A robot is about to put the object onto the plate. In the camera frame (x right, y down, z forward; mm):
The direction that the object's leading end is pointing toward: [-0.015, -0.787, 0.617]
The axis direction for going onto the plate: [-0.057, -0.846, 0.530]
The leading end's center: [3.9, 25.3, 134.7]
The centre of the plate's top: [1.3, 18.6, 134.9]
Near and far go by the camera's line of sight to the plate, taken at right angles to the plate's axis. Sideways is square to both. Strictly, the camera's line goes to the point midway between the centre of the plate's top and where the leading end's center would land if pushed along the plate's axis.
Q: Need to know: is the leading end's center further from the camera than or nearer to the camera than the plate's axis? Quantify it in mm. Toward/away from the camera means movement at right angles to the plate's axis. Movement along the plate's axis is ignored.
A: further, 3.4 mm
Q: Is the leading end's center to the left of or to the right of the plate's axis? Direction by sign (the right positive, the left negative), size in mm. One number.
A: 2.2
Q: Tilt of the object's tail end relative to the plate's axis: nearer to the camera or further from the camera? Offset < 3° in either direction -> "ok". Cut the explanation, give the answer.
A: nearer
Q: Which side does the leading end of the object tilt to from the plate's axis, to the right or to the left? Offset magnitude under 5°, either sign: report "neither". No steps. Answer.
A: neither
